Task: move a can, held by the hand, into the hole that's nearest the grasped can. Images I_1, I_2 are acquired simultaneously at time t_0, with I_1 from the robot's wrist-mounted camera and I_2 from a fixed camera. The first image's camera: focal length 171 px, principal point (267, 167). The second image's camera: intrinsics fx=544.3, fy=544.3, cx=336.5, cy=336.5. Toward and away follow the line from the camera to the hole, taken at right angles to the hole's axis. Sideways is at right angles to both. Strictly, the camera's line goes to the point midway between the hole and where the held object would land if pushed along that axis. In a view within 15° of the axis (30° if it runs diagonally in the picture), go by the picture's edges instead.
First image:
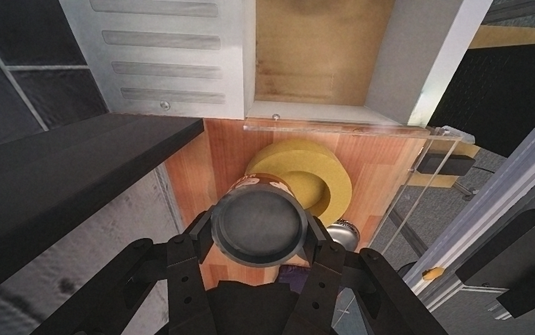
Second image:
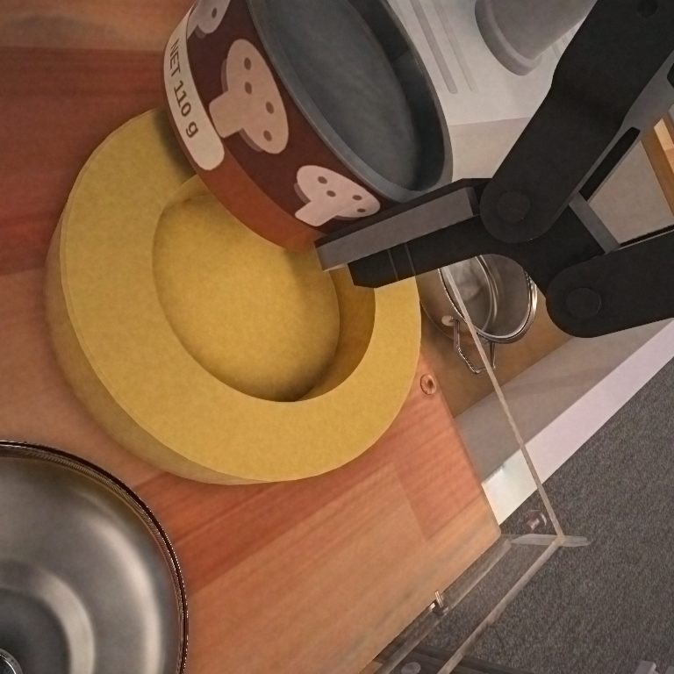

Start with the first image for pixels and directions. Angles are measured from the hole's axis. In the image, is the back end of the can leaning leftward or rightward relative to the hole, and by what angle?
Rightward, 2°
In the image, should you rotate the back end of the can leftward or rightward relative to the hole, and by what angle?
Leftward, 2°
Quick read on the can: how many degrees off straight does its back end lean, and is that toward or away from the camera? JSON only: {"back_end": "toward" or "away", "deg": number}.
{"back_end": "toward", "deg": 14}
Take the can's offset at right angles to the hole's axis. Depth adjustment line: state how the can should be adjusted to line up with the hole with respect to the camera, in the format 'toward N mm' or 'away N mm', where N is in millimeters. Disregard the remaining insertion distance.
away 7.1 mm
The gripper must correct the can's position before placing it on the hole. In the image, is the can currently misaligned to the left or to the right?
To the left
